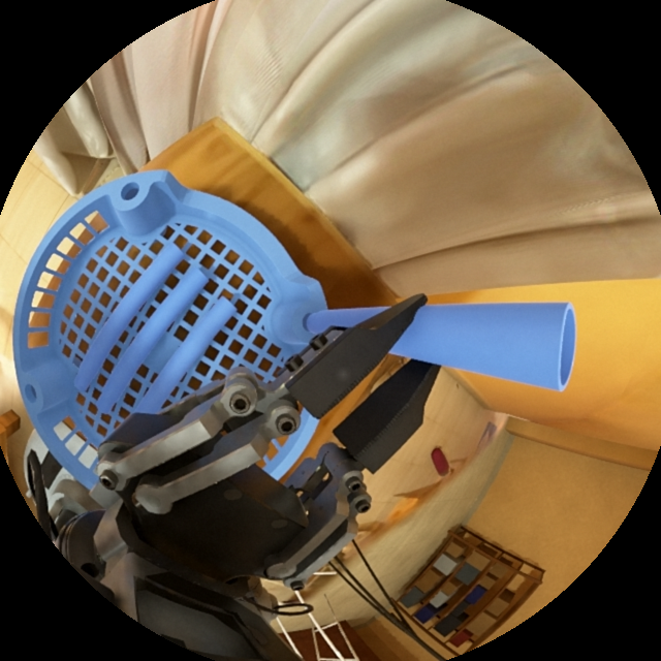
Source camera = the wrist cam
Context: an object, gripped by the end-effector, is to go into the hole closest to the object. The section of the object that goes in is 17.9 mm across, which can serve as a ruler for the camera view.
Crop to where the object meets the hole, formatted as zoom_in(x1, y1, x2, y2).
zoom_in(270, 260, 380, 370)
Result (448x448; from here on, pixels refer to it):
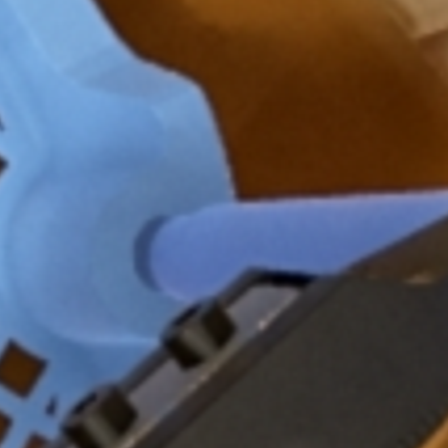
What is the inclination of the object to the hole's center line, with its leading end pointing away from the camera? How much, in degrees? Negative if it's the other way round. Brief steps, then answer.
Leading end at [188, 257]
50 mm back along its center line: [284, 265]
If it were straight, that would be at [310, 265]
The difference has a component of 25.1 px nearer to the camera
At about 5.19 px/mm, that's 25.1 / 5.19 = 4.8 mm
Its rear end leans asin(4.8 / 50) = 6° that way, so its leading end points further from the camera
Answer: 6
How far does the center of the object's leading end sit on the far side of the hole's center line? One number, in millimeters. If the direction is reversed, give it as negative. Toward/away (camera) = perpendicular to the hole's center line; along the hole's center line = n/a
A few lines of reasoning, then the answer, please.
Leading end at [188, 257], hole at [171, 254]
Gap along the axis ≈ 13.4 mm
Pushed straight in, it lands at [164, 255]
Its miss has a component of 7.1 px nearer to the camera
Scale that way ≈ 4.09 px/mm
Offset = 7.1 / 4.09 = 1.7 mm
Answer: -1.7
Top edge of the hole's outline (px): [174, 212]
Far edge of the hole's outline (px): [209, 256]
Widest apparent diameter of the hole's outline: 84 px
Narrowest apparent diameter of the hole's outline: 76 px
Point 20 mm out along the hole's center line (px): [209, 256]
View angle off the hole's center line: 23°
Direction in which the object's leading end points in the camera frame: [-0.37, -0.06, 0.93]
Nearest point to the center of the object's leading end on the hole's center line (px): [196, 256]
